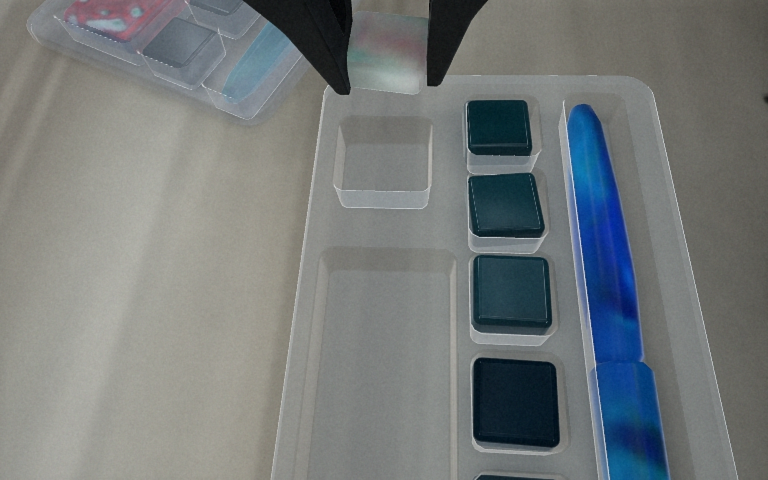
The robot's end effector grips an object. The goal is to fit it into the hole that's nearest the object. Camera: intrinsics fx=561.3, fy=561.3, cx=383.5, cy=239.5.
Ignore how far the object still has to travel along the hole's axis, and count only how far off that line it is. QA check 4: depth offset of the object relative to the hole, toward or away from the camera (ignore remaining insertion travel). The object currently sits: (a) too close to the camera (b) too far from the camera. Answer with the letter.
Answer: b

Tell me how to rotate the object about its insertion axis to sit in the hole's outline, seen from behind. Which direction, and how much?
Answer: Counterclockwise, 9 degrees

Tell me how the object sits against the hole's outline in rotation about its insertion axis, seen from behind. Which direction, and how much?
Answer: Clockwise, 9 degrees

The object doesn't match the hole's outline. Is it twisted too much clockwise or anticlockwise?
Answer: clockwise

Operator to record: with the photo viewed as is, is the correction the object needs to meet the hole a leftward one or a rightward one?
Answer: Leftward
